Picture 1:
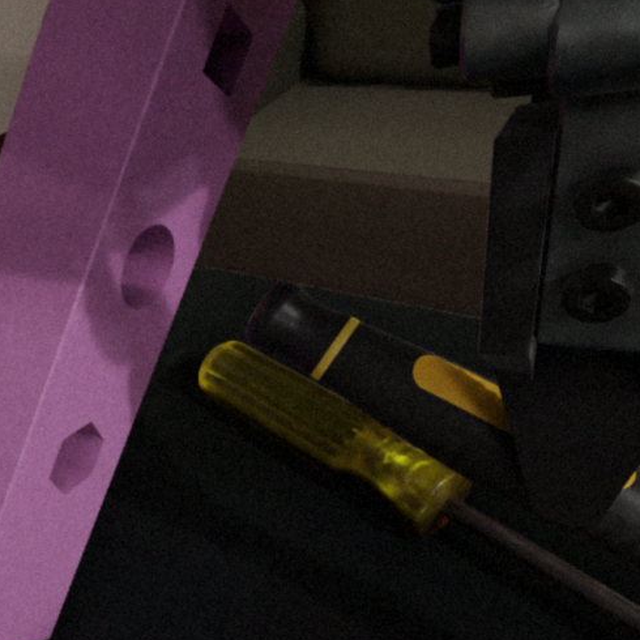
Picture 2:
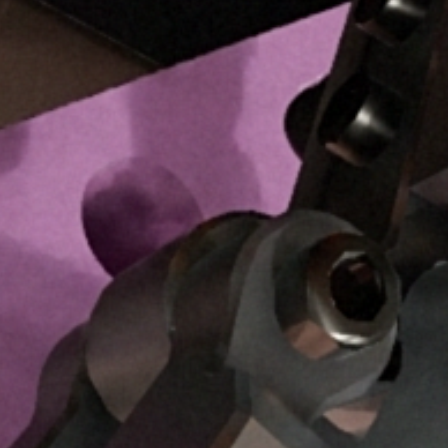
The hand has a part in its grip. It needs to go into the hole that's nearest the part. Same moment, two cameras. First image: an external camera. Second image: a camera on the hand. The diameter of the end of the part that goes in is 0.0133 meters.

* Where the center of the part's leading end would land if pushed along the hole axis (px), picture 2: (167, 249)
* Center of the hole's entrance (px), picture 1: (148, 268)
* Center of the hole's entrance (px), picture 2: (147, 224)
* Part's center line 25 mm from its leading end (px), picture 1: (395, 382)
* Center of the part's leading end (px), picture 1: (259, 307)

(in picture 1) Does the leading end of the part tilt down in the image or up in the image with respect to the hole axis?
Up

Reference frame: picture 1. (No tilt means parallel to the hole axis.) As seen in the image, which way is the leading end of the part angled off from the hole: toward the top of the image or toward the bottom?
top
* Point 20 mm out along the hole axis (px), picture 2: (255, 156)
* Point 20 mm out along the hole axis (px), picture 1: (234, 294)
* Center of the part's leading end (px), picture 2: (320, 156)

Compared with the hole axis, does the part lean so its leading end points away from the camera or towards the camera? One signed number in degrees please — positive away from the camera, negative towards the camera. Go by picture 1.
-16.1

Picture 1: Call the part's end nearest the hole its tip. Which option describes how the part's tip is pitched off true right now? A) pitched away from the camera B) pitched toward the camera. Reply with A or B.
B

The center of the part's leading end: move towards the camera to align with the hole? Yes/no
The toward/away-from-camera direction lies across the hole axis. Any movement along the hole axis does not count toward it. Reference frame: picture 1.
No

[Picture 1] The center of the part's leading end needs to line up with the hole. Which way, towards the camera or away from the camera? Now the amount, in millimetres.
3.9 mm away
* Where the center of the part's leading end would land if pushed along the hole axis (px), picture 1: (137, 268)

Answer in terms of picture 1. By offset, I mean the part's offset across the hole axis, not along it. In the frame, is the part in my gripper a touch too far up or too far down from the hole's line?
down

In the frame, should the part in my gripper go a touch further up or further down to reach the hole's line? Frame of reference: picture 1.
up

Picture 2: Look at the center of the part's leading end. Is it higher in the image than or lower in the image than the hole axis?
Lower

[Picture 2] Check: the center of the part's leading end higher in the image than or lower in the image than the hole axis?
Lower
